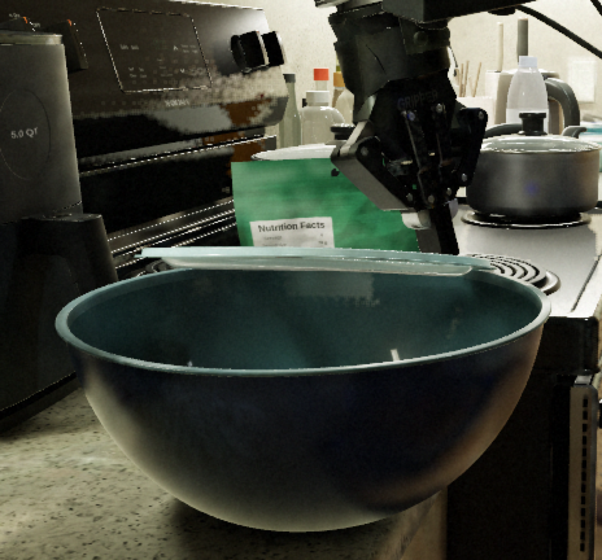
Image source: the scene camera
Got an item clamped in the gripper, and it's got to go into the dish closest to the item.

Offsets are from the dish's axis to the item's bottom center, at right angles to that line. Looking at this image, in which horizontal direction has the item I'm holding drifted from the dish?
To the right.
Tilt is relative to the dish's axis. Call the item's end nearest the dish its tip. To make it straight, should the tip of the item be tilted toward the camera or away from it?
The tip should be tilted 11° away from the camera.
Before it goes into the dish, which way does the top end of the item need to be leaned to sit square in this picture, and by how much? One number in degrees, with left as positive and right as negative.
3°
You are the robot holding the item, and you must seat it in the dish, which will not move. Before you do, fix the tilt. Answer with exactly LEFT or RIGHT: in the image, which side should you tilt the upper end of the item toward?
LEFT
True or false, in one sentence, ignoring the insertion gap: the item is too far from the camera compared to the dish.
True, it is too far from the camera.
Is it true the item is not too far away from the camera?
No
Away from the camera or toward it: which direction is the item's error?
Away from the camera.
